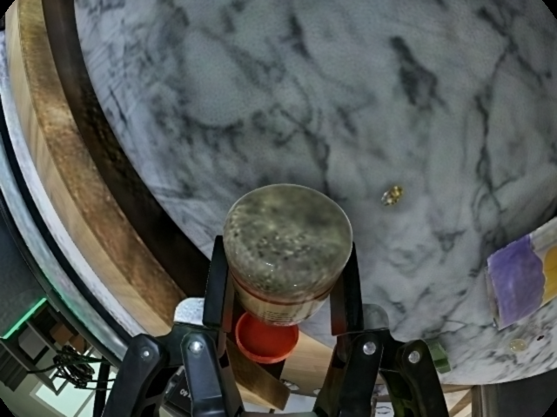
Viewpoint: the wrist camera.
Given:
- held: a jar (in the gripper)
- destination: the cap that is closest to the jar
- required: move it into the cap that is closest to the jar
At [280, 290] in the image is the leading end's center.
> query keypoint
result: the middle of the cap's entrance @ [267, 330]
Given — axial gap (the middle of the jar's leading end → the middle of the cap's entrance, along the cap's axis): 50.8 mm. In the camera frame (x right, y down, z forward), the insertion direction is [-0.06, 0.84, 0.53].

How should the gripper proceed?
Swing the jar's tail end 11.9 degrees to the far side, pivoting on its leading end. Move the jar 5.3 mm left and 2.1 mm to the far side. Then push it straight in.
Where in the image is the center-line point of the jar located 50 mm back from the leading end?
[289, 225]
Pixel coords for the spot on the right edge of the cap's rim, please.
[297, 332]
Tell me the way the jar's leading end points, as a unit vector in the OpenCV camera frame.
[-0.06, 0.71, 0.70]
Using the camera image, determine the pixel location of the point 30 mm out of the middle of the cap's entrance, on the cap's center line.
[268, 307]
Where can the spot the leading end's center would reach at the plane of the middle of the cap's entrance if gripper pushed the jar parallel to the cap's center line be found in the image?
[274, 334]
